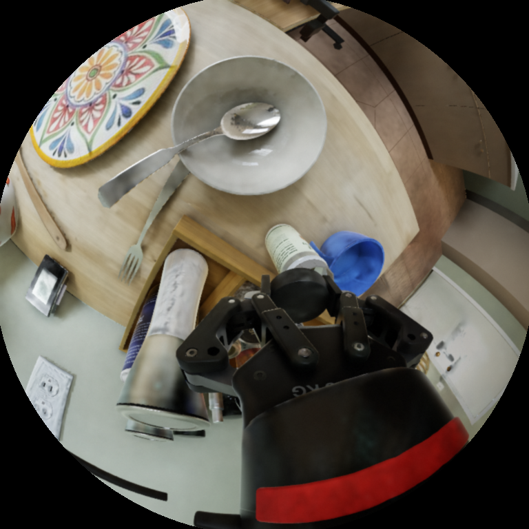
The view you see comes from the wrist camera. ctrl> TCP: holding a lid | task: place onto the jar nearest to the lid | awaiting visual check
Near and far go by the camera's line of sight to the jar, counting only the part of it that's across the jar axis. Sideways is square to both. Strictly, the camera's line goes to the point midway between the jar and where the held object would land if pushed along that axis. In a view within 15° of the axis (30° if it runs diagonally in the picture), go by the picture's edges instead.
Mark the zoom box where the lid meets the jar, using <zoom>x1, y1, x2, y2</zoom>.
<zoom>210, 210, 360, 360</zoom>
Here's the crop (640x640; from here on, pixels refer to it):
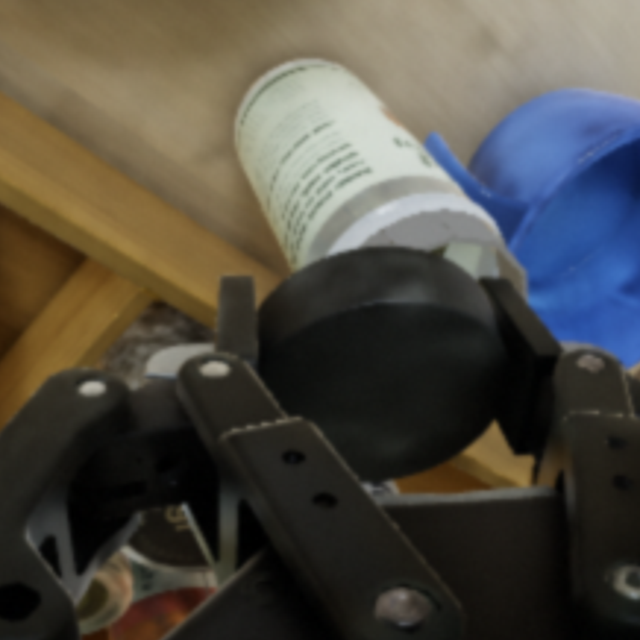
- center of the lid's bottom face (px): x=370, y=347
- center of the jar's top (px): x=437, y=326
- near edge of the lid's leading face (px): x=314, y=260
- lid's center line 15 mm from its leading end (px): x=381, y=402
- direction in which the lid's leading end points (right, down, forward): [-0.01, -0.58, 0.82]
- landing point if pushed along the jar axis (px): x=361, y=331
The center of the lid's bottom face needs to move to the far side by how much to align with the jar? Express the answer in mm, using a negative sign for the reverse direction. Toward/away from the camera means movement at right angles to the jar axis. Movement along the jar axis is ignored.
10.6
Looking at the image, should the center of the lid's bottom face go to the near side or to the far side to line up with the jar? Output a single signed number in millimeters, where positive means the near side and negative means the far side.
-10.6
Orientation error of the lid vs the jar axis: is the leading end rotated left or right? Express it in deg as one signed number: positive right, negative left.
12
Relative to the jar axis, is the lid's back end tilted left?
yes
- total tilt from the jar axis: 12 degrees
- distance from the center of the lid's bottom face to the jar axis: 17.8 mm
